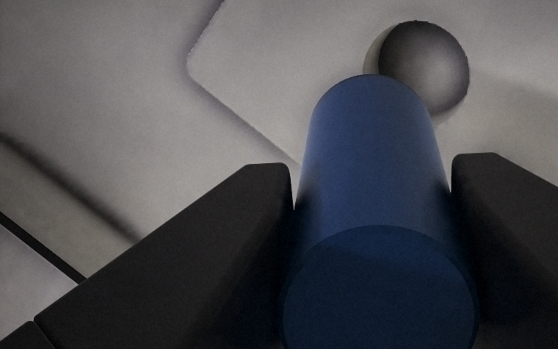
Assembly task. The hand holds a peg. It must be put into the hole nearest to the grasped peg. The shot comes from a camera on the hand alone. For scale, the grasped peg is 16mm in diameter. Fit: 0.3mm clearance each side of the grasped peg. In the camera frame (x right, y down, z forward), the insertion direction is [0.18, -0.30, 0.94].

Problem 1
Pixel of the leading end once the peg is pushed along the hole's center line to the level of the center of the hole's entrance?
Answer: (403,100)
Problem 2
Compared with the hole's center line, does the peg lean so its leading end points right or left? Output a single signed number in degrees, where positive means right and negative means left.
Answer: -12
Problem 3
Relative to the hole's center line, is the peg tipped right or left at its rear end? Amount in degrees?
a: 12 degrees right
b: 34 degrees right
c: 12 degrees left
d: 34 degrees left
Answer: a
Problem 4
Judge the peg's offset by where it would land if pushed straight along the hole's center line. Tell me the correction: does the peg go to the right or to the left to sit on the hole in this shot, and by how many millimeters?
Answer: To the right, 2.0 millimeters
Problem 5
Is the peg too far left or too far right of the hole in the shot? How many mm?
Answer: Left, 2.0 mm
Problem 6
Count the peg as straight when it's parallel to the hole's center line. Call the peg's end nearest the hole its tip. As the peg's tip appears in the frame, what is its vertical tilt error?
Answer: Tip tilted up
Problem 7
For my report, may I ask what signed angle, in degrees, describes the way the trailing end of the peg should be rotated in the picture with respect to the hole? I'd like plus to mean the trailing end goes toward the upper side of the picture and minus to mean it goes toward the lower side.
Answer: +6°
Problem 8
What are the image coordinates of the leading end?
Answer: (370,134)
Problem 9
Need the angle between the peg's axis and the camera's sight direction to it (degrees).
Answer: 17 degrees
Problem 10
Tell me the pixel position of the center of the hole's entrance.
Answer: (415,76)
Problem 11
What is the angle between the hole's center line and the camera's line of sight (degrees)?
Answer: 11 degrees
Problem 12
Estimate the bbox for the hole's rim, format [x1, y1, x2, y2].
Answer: [363, 21, 468, 128]
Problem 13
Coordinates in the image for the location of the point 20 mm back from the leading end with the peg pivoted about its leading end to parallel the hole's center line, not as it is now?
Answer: (335,170)
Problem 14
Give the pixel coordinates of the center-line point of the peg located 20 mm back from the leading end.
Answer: (373,189)
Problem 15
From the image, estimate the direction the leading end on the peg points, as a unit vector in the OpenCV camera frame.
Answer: [-0.02, -0.40, 0.92]
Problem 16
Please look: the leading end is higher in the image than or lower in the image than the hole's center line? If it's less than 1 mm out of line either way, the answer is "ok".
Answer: Lower
